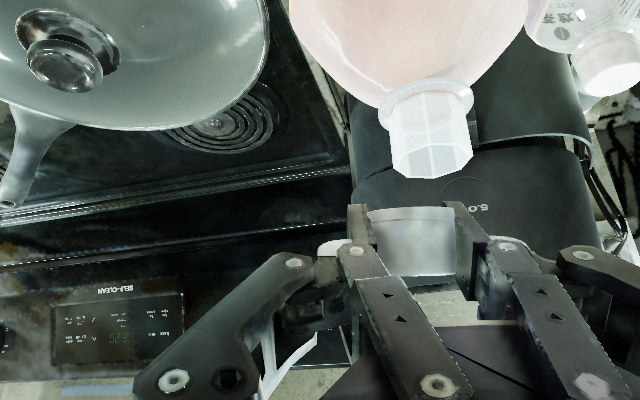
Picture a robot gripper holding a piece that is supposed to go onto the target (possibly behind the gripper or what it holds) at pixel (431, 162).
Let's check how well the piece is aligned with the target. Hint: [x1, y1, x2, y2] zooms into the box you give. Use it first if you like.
[280, 90, 510, 320]
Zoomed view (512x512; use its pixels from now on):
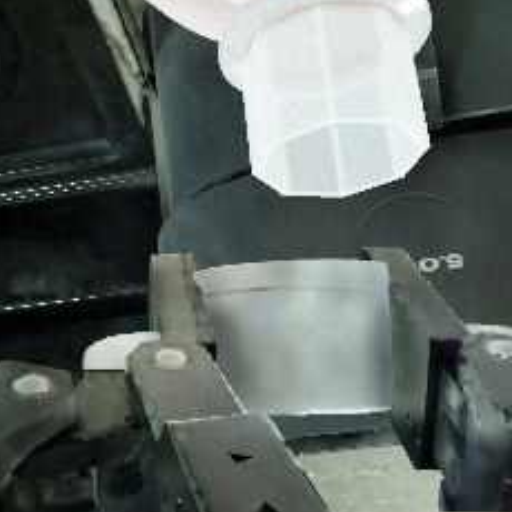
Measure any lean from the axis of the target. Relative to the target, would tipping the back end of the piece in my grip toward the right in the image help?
Yes
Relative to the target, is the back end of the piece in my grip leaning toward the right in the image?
No
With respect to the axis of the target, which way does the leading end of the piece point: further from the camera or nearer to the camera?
nearer
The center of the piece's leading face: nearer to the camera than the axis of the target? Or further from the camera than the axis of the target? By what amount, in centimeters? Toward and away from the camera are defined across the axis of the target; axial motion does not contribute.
1.45 cm further
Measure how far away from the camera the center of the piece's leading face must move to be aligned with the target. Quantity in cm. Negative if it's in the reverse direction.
-1.45
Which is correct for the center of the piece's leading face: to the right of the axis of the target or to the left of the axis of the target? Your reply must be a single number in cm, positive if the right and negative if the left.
-1.03
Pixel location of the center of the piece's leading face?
(286, 269)
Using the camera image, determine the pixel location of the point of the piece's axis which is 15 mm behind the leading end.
(293, 360)
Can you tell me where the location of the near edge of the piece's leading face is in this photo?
(279, 256)
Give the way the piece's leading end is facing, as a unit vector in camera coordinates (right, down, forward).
[-0.03, -0.99, 0.16]
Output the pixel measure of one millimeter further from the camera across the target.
3.0
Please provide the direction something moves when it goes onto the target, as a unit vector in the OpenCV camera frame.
[-0.03, -0.91, 0.41]
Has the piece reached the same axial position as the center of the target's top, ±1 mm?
no
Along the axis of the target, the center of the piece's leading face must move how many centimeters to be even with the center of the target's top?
1.10 cm
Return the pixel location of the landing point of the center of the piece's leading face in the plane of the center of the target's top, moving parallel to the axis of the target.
(279, 210)
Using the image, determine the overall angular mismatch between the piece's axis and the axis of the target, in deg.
15
